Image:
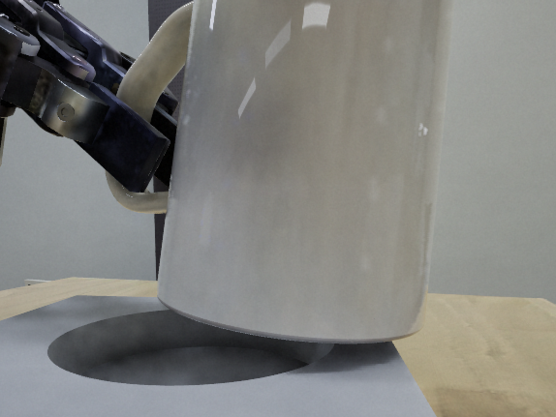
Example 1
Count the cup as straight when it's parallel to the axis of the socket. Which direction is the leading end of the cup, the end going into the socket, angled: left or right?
left
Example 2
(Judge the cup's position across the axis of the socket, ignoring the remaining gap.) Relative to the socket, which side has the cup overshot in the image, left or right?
Right
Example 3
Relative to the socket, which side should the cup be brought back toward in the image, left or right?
Left
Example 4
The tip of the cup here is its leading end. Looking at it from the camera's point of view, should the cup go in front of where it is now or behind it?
front
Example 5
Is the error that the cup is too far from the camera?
Yes
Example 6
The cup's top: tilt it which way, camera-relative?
Away from the camera.
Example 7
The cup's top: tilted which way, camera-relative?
Toward the camera.
